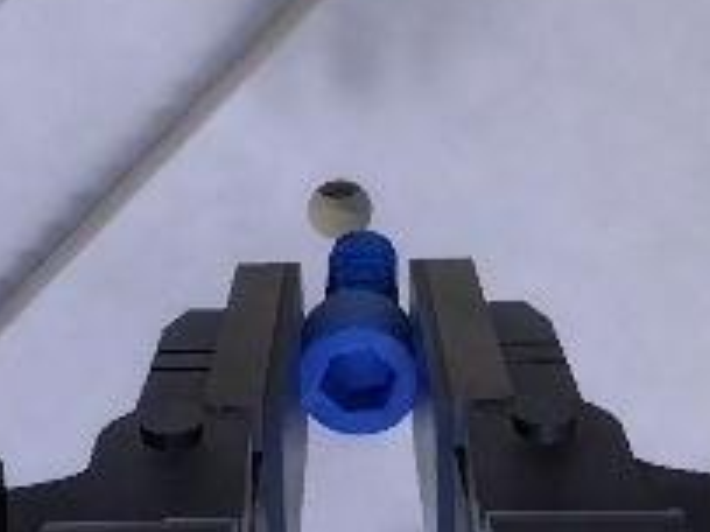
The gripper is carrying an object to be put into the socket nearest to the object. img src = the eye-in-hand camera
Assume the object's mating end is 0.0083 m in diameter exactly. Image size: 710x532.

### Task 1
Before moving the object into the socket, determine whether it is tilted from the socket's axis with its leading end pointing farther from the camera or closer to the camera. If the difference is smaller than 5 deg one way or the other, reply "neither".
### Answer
neither
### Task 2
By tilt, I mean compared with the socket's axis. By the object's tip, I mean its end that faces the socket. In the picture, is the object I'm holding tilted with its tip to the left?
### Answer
No
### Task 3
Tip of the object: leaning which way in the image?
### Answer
Right
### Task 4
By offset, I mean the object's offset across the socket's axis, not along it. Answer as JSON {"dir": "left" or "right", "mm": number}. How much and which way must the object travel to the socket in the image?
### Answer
{"dir": "left", "mm": 2.6}
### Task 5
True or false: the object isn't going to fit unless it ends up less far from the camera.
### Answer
False
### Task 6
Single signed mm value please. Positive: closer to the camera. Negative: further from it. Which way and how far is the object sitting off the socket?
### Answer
5.9
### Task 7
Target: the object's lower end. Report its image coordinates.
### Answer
[363, 259]
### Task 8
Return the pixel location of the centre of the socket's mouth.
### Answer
[339, 210]
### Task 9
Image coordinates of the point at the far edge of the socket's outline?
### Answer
[341, 240]
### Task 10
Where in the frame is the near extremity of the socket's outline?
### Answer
[337, 180]
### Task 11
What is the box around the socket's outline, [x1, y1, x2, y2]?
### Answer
[308, 180, 371, 240]
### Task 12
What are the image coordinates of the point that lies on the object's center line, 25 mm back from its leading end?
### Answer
[357, 366]
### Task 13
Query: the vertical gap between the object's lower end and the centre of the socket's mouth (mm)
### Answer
27.5 mm
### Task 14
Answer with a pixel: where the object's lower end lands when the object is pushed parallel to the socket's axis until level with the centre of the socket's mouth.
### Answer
[355, 170]
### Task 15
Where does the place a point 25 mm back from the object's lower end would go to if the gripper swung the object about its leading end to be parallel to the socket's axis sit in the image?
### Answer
[372, 367]
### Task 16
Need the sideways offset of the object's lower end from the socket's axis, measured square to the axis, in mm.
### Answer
6.5 mm
